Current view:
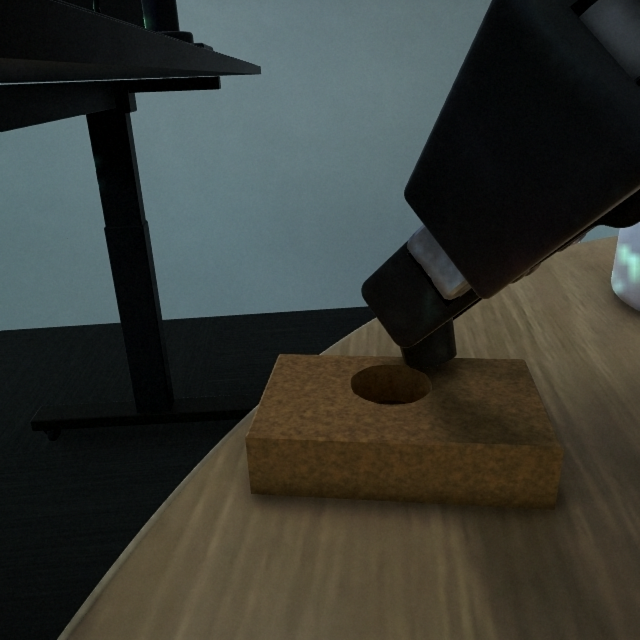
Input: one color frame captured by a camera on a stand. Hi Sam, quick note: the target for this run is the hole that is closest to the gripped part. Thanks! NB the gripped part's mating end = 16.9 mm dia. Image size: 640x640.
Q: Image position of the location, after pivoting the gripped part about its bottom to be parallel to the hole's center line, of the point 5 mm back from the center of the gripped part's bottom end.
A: (431, 342)

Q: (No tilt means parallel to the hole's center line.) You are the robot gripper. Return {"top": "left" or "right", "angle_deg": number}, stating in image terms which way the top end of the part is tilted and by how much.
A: {"top": "left", "angle_deg": 13}

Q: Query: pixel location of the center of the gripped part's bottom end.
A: (430, 357)

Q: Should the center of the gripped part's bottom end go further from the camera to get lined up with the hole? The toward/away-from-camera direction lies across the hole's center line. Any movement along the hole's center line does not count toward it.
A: No

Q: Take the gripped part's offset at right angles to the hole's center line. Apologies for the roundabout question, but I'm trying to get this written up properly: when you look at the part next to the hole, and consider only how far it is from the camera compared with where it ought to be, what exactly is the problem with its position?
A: It's too far from the camera

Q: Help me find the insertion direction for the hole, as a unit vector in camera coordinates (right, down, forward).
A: [0.04, 0.92, 0.40]

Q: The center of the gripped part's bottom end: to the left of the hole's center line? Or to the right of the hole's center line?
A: Right

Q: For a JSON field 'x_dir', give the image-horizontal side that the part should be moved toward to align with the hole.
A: left

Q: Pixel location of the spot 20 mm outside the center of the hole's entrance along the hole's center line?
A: (391, 318)

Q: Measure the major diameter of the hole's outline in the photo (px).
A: 82 px

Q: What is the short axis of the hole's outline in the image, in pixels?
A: 40 px

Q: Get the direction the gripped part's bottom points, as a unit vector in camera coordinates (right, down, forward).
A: [0.23, 0.94, 0.24]

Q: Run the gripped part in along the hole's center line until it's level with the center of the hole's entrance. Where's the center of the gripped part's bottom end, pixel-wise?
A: (430, 367)

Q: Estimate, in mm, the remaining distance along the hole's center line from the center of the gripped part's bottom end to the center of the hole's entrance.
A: 3.1 mm

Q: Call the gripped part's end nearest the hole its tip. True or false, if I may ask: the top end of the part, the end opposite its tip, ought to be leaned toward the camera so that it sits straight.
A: True

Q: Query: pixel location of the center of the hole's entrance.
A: (390, 383)
